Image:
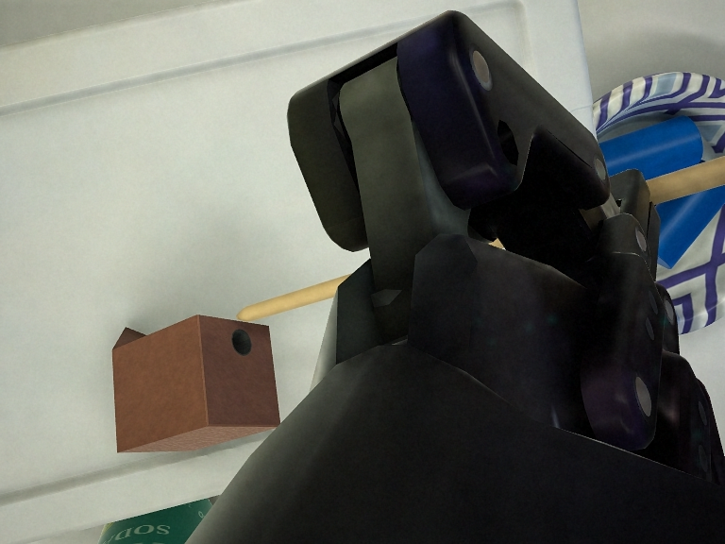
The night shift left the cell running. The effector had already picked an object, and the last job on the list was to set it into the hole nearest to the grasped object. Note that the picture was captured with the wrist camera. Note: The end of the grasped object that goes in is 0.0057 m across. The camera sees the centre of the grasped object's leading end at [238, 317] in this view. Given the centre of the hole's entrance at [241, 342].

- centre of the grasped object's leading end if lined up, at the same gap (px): [253, 338]

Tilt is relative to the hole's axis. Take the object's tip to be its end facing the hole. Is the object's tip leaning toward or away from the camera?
It's leaning away from the camera.

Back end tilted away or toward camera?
toward
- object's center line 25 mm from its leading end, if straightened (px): [289, 296]

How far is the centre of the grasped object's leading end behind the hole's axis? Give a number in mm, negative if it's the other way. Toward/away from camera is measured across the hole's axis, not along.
-3

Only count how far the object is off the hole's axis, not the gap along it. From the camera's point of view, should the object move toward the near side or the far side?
Toward the far side.

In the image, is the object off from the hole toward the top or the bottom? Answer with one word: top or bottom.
top

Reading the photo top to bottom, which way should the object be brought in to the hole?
Toward the bottom
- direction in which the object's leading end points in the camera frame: [-0.77, 0.24, 0.60]

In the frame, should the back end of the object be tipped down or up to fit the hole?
up
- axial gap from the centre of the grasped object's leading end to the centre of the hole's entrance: 6 mm
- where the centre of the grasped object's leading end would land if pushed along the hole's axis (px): [226, 321]
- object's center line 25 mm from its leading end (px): [287, 302]
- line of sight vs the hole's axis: 47°
